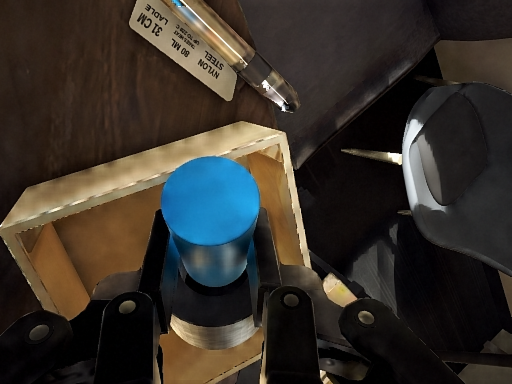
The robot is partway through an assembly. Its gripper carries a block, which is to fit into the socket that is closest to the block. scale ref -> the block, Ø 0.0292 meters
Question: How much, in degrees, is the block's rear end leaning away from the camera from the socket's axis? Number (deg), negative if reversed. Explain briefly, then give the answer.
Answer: If it were straight, the block would be seen about 26° from end-on
It's seen about 16° from end-on
Its rear end leans 26 - 16 = 10° towards the camera, so its leading end points away from the camera
Answer: -10

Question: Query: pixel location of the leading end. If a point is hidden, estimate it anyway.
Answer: (215,254)

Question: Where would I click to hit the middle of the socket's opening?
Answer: (215,260)

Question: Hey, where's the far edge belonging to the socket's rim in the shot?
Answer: (213,229)

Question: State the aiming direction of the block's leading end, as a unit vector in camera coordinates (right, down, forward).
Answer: [-0.08, 0.44, 0.89]

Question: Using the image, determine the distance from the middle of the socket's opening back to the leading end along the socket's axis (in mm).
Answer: 6.4 mm

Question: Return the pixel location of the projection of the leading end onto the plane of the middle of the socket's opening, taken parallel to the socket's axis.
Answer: (216,260)

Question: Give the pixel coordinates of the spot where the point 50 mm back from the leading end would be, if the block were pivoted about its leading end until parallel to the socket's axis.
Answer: (211,186)
